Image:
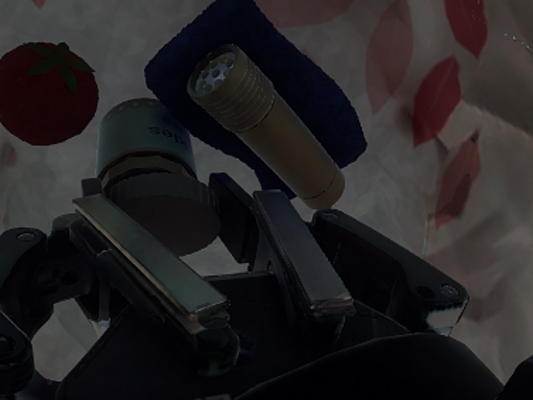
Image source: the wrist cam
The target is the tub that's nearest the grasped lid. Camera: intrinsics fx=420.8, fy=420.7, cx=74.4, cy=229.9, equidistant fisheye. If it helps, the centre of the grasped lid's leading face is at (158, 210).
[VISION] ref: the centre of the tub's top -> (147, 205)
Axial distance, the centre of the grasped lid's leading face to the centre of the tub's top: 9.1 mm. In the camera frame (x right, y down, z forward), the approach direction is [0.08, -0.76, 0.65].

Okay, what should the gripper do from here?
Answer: Tilt the grasped lid's tail end 10° towards the camera, pivoting on its leading end. Shift the grasped lid 4 mm left and 6 mm away from the camera. Then guide it straight on.
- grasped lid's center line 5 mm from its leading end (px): (159, 220)
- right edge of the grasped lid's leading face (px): (218, 208)
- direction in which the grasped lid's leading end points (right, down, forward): [0.08, -0.86, 0.50]
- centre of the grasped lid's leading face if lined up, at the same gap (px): (148, 221)
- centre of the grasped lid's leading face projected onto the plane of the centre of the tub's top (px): (157, 194)
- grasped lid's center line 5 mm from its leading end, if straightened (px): (159, 219)
